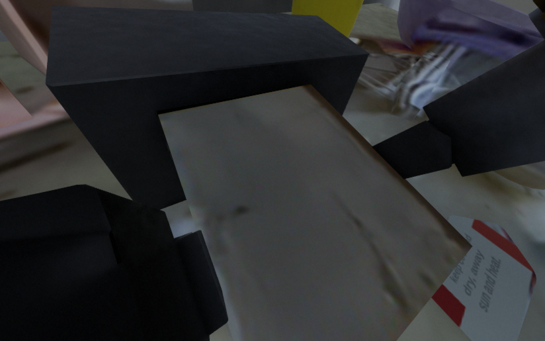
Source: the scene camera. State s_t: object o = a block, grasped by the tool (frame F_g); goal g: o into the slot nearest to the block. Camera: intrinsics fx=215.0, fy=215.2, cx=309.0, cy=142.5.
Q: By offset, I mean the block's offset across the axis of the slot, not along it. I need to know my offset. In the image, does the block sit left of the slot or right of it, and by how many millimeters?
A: Right of it, 0.8 mm
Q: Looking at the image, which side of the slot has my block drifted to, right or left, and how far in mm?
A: Right, 0.8 mm
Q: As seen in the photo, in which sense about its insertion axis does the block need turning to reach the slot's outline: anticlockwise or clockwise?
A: clockwise
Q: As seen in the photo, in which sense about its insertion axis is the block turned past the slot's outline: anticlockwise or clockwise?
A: anticlockwise
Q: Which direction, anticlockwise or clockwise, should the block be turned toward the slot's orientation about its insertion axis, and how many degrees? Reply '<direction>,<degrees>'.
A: clockwise,2
